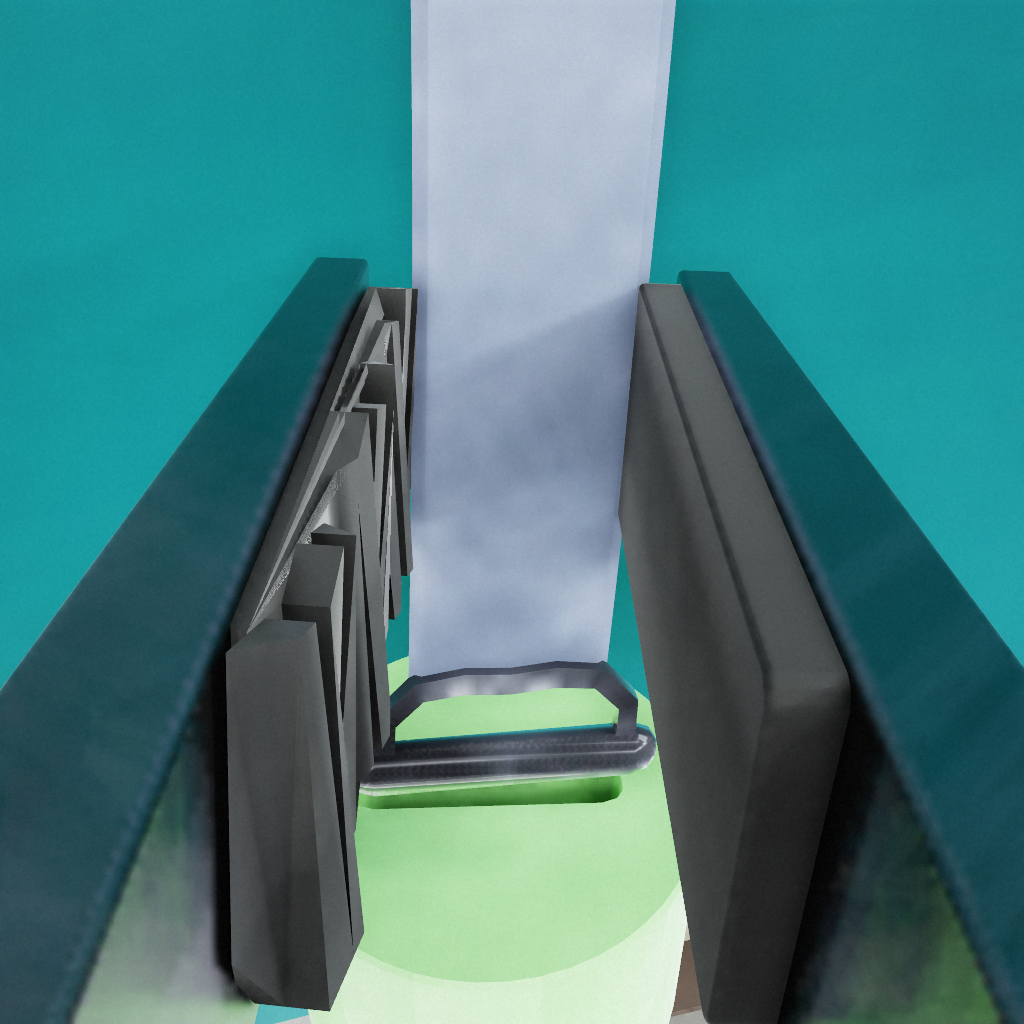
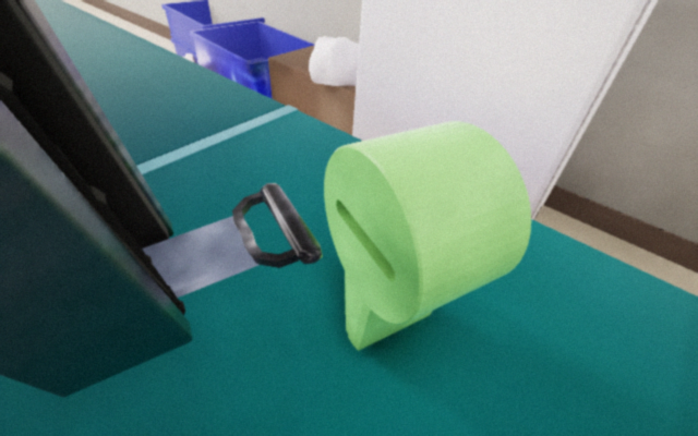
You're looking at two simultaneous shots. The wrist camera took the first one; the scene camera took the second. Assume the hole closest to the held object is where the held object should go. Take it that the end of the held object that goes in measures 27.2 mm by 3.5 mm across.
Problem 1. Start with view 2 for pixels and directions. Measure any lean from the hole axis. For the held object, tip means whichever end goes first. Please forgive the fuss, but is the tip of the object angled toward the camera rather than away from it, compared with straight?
Yes
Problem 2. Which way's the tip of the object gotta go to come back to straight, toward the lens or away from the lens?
Away
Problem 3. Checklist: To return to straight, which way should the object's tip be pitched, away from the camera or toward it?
The tip should be pitched 6° away from the camera.
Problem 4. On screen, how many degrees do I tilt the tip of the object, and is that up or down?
6°, down
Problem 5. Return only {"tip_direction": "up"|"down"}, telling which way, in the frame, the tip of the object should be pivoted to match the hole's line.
{"tip_direction": "down"}
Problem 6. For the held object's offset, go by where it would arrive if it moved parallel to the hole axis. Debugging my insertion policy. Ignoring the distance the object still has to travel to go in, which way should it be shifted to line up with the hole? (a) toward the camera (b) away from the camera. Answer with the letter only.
b
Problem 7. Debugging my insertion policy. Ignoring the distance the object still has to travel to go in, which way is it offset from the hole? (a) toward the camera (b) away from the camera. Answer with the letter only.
a
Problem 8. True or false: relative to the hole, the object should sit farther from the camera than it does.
True
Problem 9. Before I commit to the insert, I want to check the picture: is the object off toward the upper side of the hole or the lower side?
It's off toward the upper side in the picture.
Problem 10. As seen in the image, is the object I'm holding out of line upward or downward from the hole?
upward
